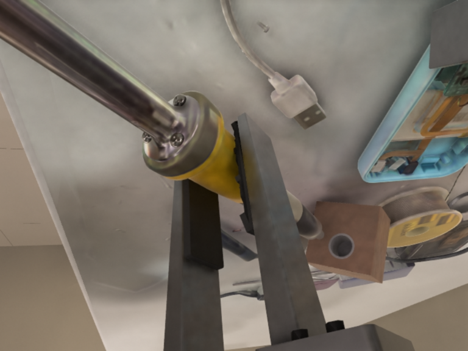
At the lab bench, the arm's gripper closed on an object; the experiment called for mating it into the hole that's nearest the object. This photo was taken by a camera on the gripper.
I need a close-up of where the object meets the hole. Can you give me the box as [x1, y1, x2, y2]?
[290, 190, 390, 290]
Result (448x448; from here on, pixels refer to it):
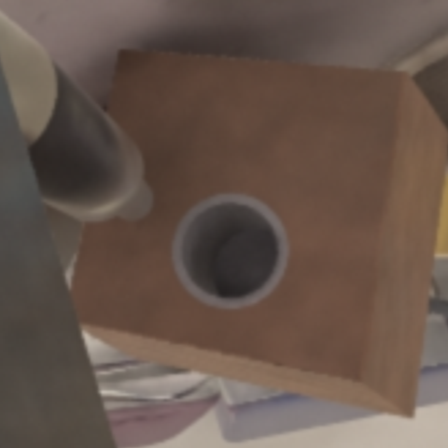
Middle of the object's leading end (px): (132, 199)
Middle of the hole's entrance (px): (229, 250)
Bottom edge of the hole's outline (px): (237, 298)
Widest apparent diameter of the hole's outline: 97 px
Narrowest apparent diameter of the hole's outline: 95 px
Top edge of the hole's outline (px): (221, 203)
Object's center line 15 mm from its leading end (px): (90, 169)
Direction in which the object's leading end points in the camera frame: [0.57, 0.40, 0.72]
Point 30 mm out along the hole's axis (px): (155, 193)
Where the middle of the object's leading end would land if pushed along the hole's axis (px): (176, 232)
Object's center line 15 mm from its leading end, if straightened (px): (91, 168)
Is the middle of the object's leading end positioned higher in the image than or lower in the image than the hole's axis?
Higher
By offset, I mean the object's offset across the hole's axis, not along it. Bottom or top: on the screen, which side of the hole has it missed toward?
top
